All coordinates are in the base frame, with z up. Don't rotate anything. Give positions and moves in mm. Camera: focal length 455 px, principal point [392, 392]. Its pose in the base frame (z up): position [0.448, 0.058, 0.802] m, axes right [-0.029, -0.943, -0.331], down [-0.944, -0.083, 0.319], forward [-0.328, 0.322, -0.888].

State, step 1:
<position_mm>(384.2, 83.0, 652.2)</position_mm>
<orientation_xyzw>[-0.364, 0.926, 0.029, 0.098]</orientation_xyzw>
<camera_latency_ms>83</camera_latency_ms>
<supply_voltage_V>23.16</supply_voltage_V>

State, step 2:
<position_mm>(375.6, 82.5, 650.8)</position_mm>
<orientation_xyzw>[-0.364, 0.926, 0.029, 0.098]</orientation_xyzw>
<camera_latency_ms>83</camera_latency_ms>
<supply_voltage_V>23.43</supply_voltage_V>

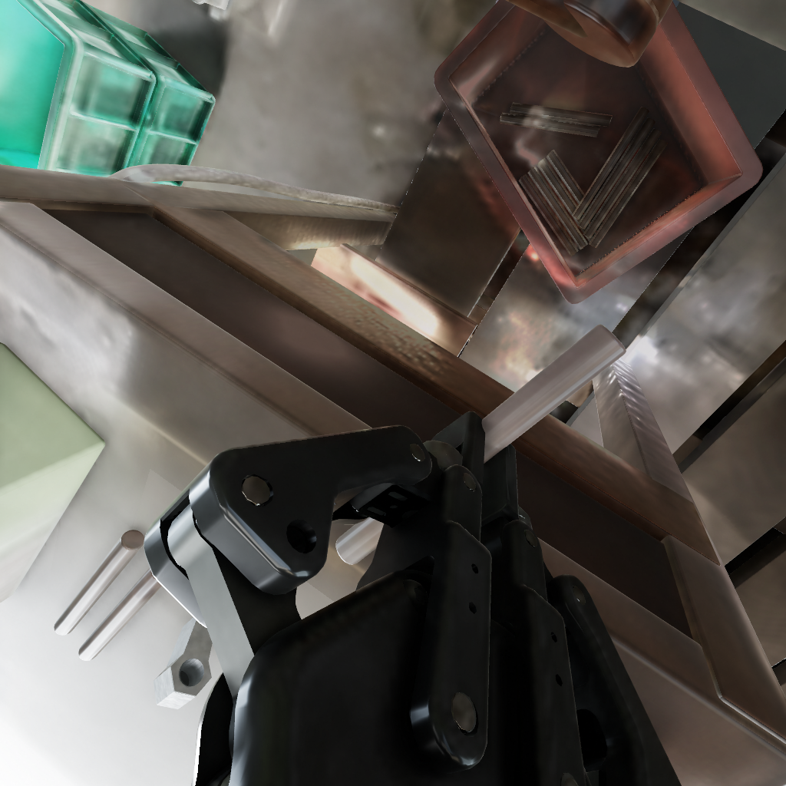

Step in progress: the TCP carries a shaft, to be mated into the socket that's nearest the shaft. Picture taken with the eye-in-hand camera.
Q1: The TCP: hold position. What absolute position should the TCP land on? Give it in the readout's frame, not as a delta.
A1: (375.6, 82.5, 650.8)
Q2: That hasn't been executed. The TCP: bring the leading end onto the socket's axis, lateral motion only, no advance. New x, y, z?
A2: (376.9, 83.8, 658.6)
